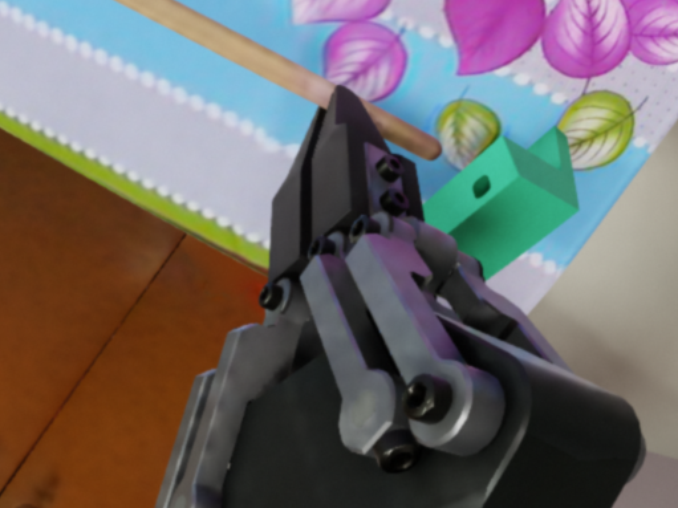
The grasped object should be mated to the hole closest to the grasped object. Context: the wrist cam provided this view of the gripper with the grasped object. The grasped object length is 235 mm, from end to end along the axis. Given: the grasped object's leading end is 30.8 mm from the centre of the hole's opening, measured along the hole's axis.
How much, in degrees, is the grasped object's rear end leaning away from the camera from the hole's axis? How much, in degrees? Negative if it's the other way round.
1
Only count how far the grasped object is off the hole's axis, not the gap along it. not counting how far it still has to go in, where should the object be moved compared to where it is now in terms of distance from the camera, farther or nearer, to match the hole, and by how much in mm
farther, 9.7 mm
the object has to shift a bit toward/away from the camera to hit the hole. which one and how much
away, 9.7 mm
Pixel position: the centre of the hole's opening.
[481, 186]
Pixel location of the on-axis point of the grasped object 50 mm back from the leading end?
[300, 80]
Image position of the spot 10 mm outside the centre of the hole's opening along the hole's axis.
[461, 176]
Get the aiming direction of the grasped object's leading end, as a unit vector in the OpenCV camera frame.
[0.80, 0.41, 0.44]
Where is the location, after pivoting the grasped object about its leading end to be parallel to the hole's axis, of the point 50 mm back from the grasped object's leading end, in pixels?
[303, 80]
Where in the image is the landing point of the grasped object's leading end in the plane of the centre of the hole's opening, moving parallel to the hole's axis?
[503, 188]
